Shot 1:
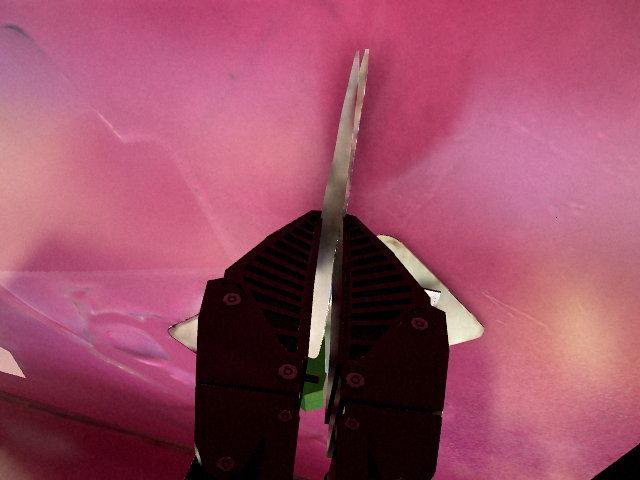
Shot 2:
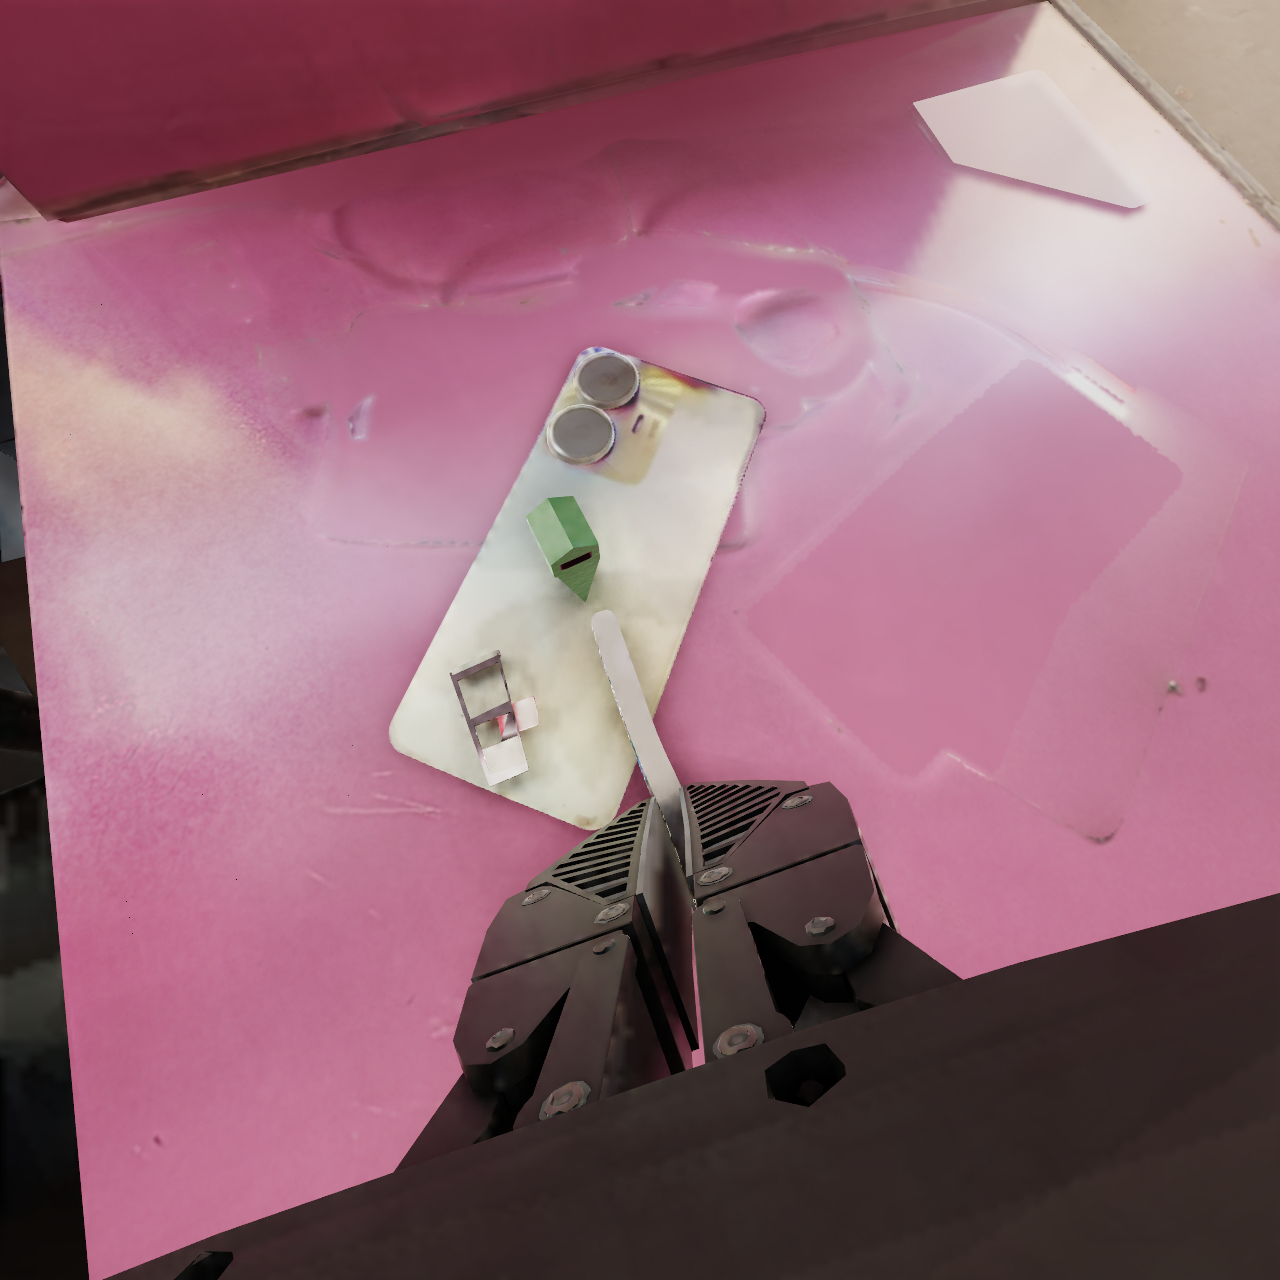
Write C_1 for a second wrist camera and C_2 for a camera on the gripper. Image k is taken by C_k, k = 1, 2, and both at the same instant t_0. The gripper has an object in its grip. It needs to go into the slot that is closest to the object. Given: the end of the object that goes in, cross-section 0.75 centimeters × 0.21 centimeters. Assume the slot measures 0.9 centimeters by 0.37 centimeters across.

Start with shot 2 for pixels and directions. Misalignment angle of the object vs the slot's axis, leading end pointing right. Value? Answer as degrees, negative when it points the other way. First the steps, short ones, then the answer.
Leading end at (600, 612)
50 mm back along its center line: (663, 786)
If it were straight, that would be at (685, 776)
The difference has a component of 24.4 px left
At about 3.88 px/mm, that's 24.4 / 3.88 = 6.3 mm
Its back end leans asin(6.3 / 50) = 7° that way, so its leading end points right
Final answer: 7
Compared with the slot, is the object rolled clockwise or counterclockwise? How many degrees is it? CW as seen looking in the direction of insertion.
5 degrees clockwise
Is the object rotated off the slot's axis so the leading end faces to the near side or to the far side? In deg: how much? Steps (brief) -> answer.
If it were straight, the object would be seen about 70° from end-on
It's seen about 76° from end-on
Its back end leans 76 - 70 = 6° to the far side, so its leading end points to the near side
Final answer: 6 degrees to the near side
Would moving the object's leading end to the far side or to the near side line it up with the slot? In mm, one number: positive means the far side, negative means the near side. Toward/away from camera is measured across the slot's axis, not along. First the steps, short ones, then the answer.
Shot 2: leading end at (600, 612), slot at (576, 561)
Shot 1: leading end at (309, 355), slot at (309, 378)
Let g be the gap along the axis, d the offset away from shot 2's camera, and s the offset to the right in shot 2
s ≈ -0.5 mm
In shot 2 it looks 15.4 mm out along the axis: 0.9 g + 0.43 d = 15.4
In shot 1 it looks 9.5 mm out along the axis: 0.47 g + 0.86 d + 0.17 s = 9.5
Solving: g = 16.0 mm, d = 2.4 mm
Final answer: -2.4
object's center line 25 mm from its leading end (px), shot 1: (316, 318)
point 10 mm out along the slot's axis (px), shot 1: (308, 367)
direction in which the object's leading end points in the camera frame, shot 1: [-0.12, 0.73, 0.68]
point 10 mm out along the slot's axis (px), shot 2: (591, 590)
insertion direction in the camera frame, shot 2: [-0.45, -0.85, 0.27]
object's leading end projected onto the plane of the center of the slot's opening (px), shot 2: (576, 565)
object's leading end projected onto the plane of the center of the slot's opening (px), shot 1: (310, 373)
